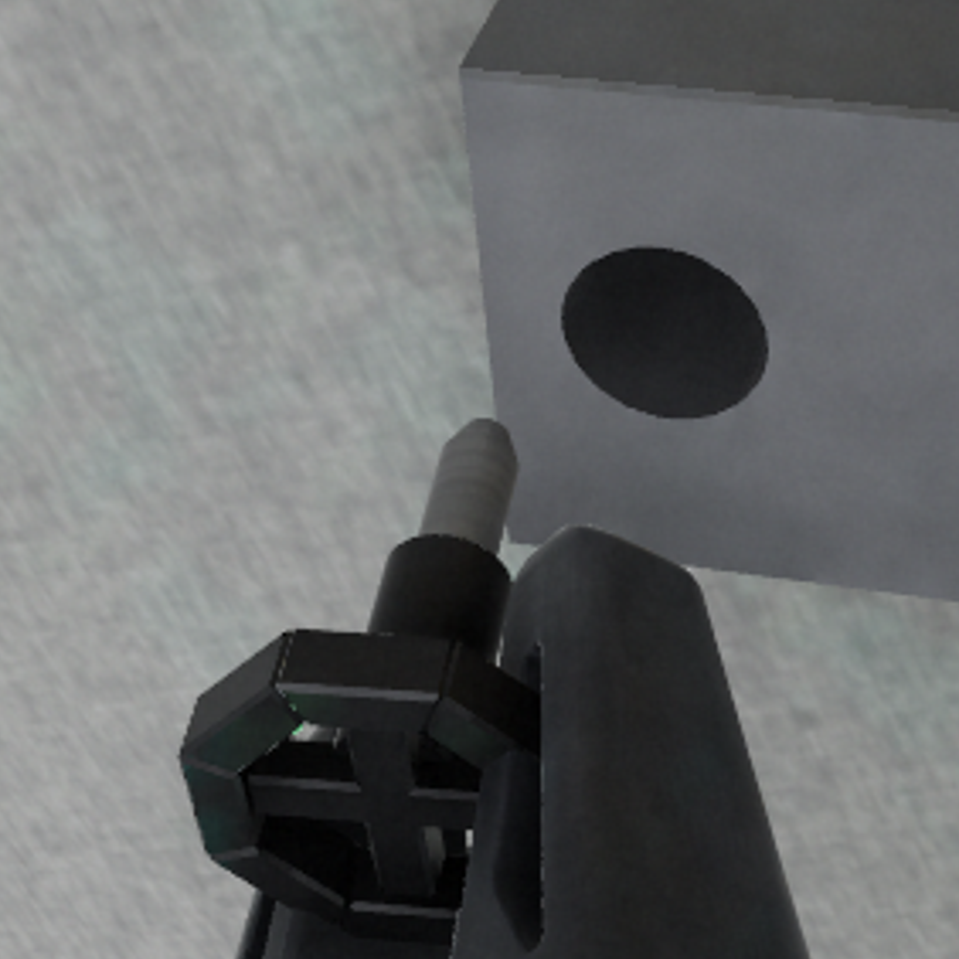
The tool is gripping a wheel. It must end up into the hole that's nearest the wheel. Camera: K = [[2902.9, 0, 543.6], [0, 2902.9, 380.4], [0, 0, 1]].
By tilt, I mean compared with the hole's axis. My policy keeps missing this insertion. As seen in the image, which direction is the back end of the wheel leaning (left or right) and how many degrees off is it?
Right, 8 degrees

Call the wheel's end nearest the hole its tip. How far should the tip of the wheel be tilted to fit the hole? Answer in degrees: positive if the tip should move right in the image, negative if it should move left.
+8°

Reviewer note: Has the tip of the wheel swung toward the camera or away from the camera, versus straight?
The tip has swung 3° toward the camera.

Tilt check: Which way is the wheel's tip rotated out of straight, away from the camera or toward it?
The tip is rotated 3° toward the camera.

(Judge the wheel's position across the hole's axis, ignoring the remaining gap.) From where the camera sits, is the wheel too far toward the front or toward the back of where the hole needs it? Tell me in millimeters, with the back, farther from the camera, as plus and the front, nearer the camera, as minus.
-0.9 mm

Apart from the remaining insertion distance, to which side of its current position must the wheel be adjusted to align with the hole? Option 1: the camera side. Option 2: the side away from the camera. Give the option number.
2
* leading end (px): x=487, y=431
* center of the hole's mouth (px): x=663, y=334
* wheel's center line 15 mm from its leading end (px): x=435, y=631
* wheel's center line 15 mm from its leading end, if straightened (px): x=404, y=607
